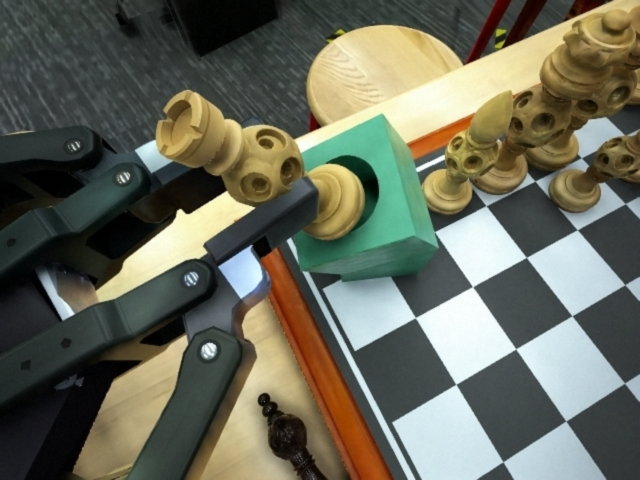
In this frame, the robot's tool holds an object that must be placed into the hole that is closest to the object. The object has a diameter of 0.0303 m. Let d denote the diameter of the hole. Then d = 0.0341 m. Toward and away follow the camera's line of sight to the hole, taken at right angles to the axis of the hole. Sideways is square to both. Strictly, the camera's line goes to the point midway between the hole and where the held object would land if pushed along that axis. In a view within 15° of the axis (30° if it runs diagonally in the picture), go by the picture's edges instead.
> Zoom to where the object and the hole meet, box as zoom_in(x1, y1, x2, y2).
zoom_in(120, 70, 420, 370)
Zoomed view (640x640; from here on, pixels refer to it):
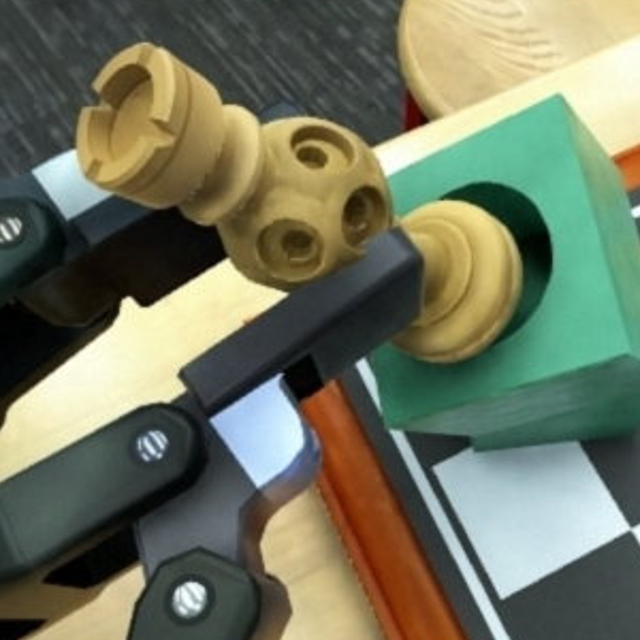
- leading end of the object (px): (455, 287)
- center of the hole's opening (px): (471, 265)
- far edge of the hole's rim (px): (407, 235)
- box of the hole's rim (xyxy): [398, 182, 552, 350]
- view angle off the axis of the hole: 30°
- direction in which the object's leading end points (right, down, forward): [0.53, 0.18, 0.83]
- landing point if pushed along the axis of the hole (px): (465, 292)
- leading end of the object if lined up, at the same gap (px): (461, 260)

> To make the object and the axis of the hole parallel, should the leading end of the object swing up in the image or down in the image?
up

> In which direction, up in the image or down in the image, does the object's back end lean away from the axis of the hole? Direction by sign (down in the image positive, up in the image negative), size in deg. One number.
-2

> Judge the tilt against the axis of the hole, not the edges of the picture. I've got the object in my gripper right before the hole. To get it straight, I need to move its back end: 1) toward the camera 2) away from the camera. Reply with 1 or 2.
1

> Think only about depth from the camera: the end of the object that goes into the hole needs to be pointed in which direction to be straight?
Away from the camera
